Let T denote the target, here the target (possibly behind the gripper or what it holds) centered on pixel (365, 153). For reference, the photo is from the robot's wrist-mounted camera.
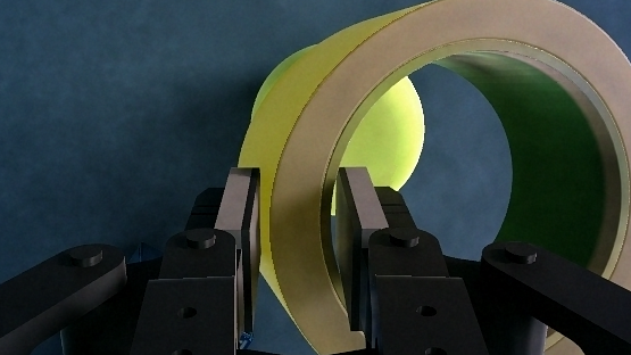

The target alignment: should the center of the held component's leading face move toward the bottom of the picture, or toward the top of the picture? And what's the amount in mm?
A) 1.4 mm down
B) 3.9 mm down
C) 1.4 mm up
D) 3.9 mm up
D
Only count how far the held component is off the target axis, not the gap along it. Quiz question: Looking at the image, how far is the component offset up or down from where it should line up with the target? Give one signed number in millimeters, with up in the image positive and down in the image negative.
-3.9 mm
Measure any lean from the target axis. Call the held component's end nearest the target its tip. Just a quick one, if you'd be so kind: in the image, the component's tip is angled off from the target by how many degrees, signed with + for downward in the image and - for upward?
+11.0°
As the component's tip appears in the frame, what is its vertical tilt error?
Tip tilted down
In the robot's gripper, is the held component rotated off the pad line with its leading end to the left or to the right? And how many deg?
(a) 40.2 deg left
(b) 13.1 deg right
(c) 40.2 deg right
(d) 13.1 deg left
d
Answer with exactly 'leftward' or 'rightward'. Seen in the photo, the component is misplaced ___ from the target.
rightward
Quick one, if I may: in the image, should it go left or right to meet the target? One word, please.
left
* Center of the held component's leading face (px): (402, 181)
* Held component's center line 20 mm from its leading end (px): (430, 191)
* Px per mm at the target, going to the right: 2.9
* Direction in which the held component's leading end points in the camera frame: [-0.22, -0.11, 0.97]
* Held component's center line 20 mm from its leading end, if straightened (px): (430, 204)
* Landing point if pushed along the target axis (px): (380, 163)
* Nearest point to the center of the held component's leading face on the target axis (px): (385, 170)
